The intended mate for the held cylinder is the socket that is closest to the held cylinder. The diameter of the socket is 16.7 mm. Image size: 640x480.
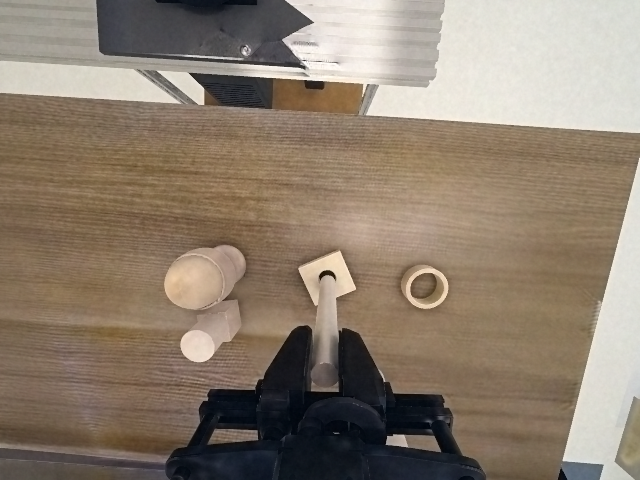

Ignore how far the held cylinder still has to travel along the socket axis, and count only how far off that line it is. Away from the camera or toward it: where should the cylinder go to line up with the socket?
Toward it
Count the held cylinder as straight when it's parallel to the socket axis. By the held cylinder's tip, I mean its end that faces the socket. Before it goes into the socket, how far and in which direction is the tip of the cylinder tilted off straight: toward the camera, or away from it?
4° toward the camera
